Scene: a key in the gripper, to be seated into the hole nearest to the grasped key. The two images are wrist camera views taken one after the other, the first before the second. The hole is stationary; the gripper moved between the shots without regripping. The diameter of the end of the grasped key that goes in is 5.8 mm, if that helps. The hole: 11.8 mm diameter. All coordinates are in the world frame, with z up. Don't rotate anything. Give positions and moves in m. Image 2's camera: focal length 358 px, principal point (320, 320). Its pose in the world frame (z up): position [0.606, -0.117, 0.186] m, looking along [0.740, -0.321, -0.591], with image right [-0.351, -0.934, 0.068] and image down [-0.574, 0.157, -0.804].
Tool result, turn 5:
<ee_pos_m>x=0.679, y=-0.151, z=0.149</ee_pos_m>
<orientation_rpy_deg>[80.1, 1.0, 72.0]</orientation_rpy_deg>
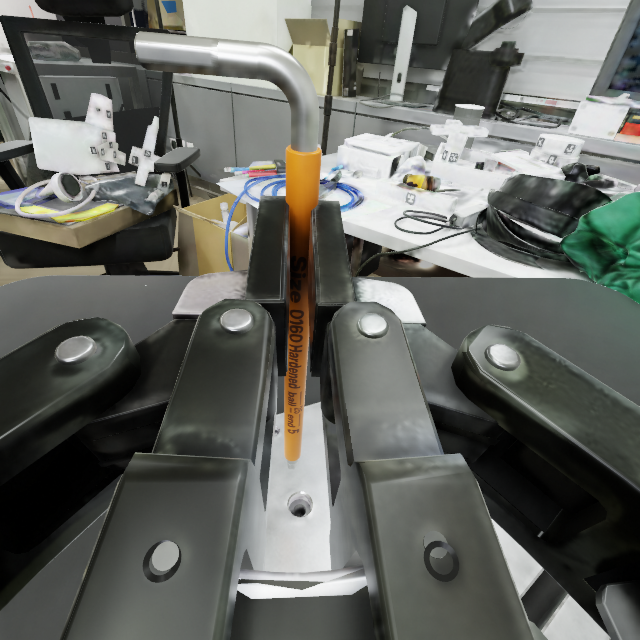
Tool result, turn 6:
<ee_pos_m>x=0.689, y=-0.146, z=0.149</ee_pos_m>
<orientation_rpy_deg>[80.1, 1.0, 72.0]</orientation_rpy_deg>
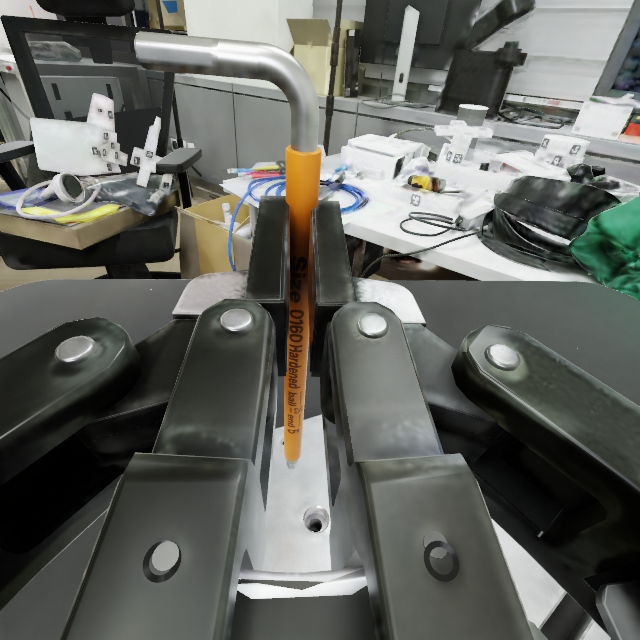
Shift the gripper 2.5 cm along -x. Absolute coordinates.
x=0.664, y=-0.146, z=0.149
